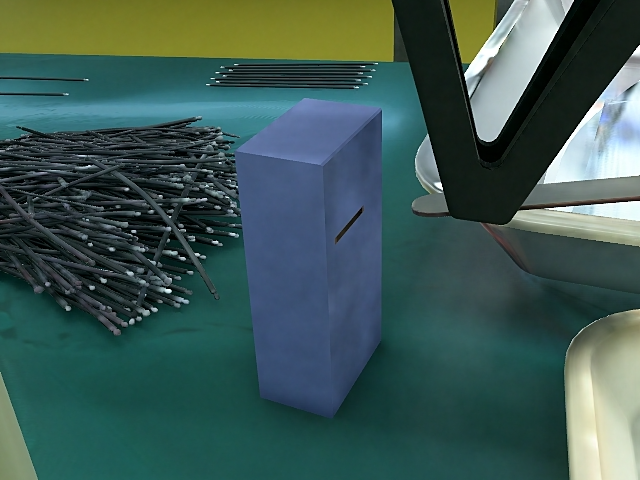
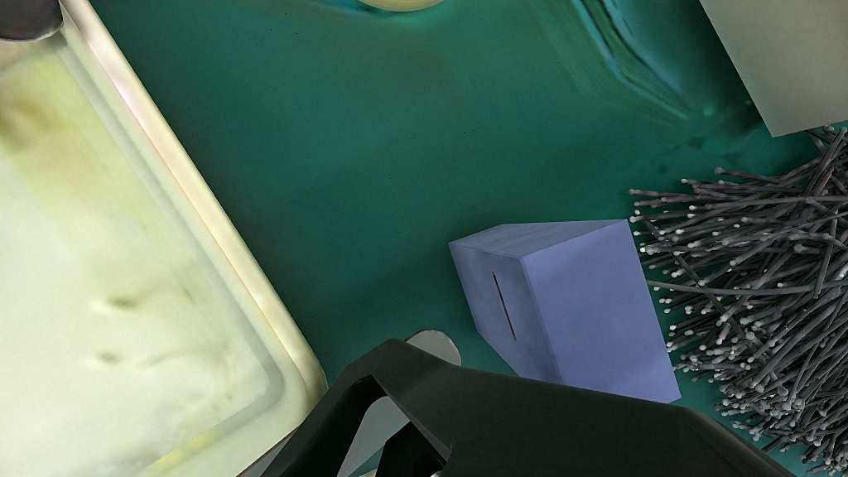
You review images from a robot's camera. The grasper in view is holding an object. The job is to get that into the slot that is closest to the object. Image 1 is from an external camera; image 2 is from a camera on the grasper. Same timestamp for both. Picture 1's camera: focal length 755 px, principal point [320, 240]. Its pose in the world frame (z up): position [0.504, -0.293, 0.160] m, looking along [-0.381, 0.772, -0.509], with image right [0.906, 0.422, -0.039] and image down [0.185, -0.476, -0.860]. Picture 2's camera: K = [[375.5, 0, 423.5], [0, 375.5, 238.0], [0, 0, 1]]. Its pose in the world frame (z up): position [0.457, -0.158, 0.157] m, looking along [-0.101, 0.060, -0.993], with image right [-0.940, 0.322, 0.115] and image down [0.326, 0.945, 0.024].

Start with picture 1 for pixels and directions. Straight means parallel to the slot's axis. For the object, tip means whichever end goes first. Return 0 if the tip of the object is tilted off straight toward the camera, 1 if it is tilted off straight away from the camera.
0

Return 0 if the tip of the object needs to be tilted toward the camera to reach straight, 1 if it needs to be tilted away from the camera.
1

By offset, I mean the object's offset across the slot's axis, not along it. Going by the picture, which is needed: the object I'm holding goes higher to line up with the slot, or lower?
lower

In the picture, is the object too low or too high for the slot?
It's too high in the picture.

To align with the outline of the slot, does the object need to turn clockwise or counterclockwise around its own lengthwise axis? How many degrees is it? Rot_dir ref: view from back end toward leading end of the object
Counterclockwise, 9°

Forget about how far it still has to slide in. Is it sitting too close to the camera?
Yes

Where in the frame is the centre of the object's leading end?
[411, 206]

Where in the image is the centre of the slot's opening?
[349, 224]

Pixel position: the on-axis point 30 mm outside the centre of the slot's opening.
[456, 244]

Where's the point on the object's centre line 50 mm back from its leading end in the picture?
[612, 189]

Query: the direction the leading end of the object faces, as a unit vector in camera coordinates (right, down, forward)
[-0.98, 0.07, 0.20]

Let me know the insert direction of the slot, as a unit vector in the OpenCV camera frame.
[-0.91, -0.18, 0.38]

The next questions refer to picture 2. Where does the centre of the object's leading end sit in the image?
[453, 343]

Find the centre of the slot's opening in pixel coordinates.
[504, 306]

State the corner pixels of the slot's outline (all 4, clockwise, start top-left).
[492, 274], [494, 275], [515, 338], [513, 336]

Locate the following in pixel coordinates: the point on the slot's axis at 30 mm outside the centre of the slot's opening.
[399, 345]

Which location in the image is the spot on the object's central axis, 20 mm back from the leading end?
[388, 397]

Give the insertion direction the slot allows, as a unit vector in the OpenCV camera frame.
[0.94, -0.33, 0.10]

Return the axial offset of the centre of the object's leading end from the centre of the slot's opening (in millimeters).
17.1 mm

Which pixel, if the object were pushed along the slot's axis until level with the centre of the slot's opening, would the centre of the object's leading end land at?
[516, 319]

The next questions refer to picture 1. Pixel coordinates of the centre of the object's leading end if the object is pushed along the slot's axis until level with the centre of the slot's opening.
[351, 196]

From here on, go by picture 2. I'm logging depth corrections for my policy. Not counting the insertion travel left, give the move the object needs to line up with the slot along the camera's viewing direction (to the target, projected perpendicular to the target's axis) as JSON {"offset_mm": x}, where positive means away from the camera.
{"offset_mm": 6.9}

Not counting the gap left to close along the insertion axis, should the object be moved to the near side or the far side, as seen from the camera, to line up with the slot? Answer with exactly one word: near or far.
far
